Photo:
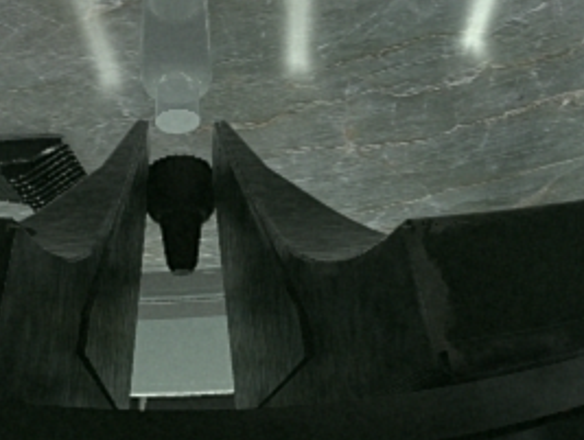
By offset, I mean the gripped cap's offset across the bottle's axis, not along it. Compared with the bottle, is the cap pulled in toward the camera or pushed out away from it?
Pulled in
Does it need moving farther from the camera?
Yes.
